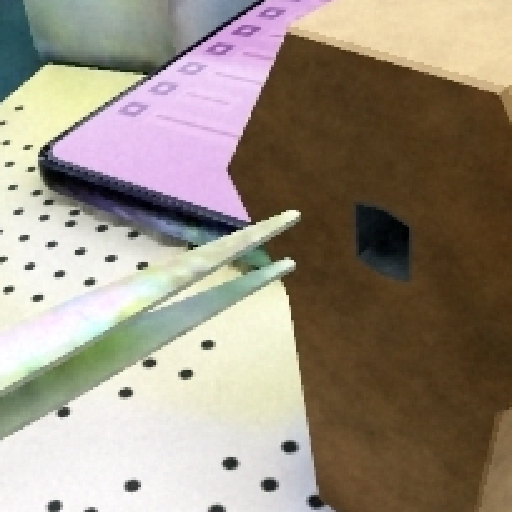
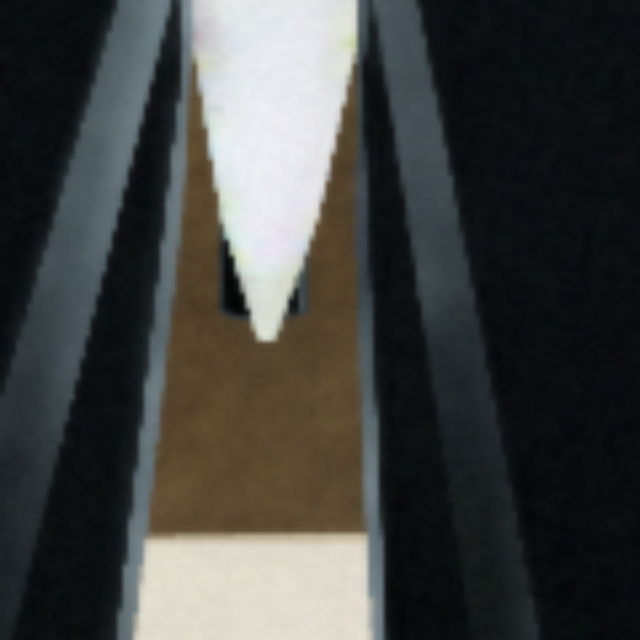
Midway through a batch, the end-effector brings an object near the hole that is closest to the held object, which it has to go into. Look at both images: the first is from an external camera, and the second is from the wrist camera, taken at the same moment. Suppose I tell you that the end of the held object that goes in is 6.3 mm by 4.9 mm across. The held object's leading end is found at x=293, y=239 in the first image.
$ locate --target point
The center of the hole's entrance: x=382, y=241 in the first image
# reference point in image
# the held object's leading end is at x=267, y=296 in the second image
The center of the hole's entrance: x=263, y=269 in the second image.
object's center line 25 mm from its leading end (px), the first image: x=84, y=340
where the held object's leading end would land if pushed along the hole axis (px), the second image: x=264, y=362
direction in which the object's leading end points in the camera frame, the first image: [0.82, -0.39, 0.43]
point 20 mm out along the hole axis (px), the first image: x=243, y=339
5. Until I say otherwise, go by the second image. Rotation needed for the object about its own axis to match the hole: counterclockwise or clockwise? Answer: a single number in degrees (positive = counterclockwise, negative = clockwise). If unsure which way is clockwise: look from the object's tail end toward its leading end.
2
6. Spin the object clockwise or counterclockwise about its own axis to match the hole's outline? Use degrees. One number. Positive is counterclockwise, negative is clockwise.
2
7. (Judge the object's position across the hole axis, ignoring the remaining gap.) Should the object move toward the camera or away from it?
away
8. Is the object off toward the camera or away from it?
toward
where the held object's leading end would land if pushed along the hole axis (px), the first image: x=381, y=181
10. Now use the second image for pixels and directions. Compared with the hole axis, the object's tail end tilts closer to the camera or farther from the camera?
closer
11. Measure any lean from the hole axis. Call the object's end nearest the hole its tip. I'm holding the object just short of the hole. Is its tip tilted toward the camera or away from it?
Away from the camera.
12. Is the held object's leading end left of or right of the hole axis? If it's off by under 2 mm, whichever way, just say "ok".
ok
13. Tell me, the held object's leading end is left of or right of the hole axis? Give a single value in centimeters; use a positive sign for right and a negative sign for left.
0.04
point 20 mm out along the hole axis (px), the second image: x=268, y=156
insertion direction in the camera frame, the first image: [0.80, -0.51, 0.32]
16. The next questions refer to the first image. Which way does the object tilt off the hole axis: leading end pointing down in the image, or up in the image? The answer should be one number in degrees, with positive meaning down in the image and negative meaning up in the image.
6
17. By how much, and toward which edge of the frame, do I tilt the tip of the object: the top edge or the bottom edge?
6° toward the top edge
